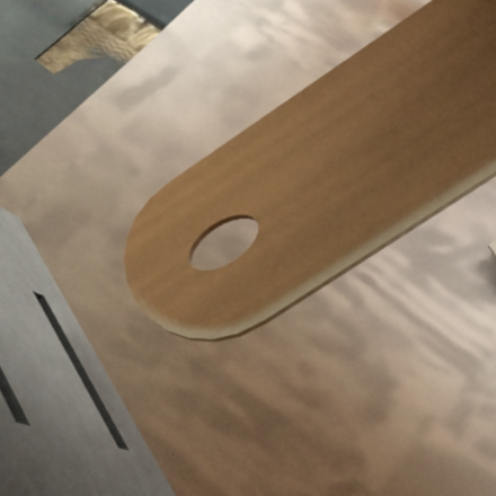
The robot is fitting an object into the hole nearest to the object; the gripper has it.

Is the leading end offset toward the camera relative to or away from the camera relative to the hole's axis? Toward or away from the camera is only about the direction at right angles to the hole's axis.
away
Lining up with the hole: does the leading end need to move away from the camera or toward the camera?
toward
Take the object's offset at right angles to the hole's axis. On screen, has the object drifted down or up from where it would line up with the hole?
Up
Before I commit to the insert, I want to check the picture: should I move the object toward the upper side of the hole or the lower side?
Move it toward the lower side in the picture.
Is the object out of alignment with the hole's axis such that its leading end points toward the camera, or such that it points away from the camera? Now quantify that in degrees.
toward, 6°
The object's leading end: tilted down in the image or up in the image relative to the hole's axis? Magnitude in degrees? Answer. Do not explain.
up, 2°
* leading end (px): x=137, y=302
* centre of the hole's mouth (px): x=79, y=368
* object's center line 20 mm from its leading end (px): x=273, y=212
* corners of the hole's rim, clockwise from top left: x=32, y=290, x=43, y=295, x=129, y=450, x=118, y=448
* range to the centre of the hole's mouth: 15.0 cm
